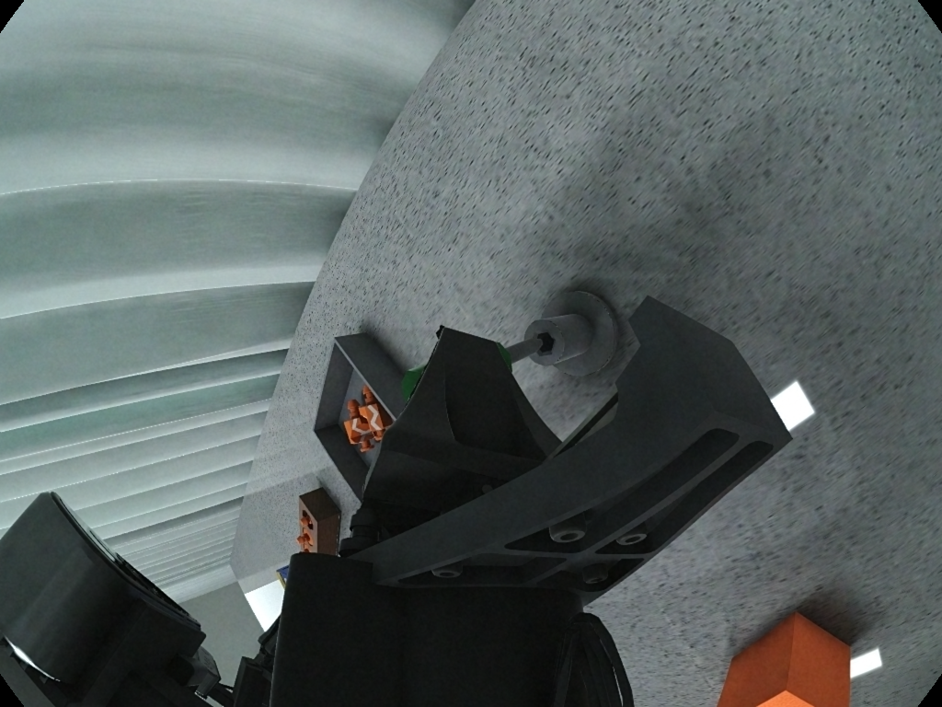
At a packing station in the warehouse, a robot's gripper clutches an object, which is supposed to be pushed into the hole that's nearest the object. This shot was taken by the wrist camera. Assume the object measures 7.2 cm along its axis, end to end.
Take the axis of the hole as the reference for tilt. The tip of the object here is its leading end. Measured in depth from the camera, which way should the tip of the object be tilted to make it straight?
Away from the camera
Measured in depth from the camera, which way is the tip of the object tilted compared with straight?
Toward the camera
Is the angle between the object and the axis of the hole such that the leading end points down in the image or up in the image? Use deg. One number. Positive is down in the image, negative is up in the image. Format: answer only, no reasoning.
-5
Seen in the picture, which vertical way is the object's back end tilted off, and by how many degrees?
Down, 5°
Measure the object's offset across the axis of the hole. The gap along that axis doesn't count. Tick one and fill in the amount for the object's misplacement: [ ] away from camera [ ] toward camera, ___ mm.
Toward camera, 1.9 mm
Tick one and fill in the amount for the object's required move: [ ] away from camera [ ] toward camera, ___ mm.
Away from camera, 1.9 mm
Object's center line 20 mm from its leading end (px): [514, 353]
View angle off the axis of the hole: 31 degrees
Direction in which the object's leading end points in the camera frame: [0.68, -0.26, 0.69]
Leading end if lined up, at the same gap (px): [537, 344]
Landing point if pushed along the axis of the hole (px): [546, 340]
